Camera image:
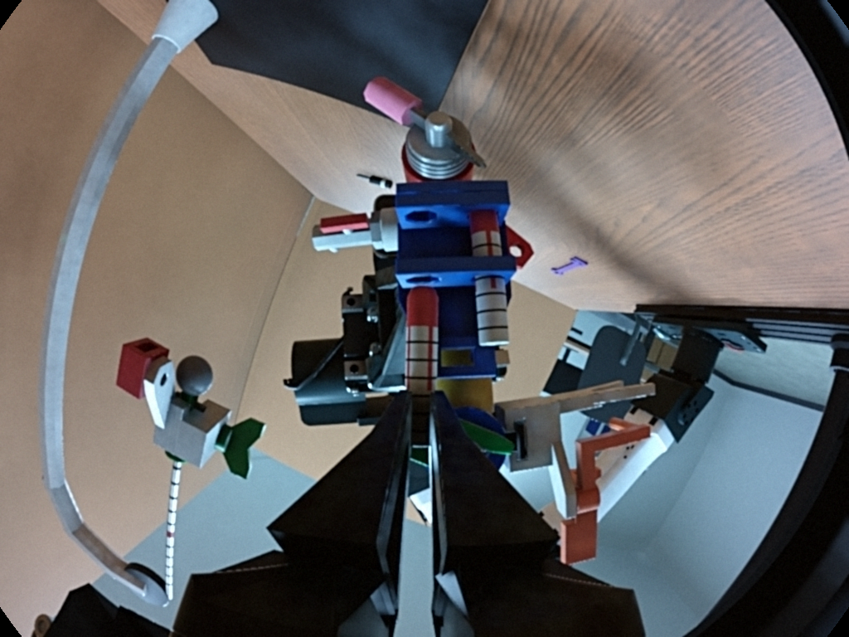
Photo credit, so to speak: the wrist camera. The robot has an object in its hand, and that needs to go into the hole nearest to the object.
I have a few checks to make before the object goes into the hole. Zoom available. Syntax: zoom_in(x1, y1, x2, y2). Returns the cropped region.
zoom_in(320, 230, 510, 420)
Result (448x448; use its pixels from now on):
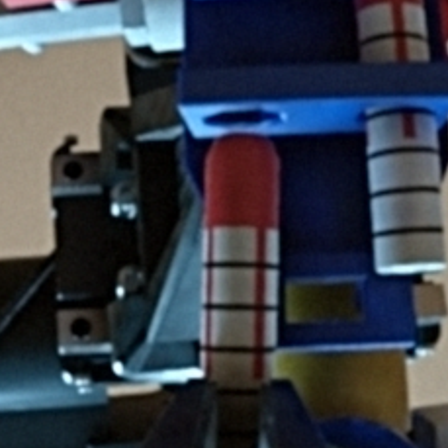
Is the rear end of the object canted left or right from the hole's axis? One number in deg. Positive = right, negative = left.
-4
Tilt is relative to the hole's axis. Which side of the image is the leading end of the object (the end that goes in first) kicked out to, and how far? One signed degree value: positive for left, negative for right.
-4°
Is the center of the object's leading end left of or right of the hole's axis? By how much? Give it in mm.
Left, 0.2 mm
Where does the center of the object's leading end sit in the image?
[243, 136]
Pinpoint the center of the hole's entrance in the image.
[243, 119]
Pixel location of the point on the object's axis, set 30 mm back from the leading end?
[237, 377]
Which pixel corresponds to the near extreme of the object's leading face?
[242, 129]
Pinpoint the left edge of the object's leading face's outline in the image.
[212, 135]
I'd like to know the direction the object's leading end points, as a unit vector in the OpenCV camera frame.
[0.02, -0.99, 0.13]
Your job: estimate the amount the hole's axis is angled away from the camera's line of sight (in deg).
77°
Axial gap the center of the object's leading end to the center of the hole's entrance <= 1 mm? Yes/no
No
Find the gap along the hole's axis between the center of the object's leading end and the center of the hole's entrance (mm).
2.9 mm
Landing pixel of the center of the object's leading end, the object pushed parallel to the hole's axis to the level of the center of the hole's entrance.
[242, 113]
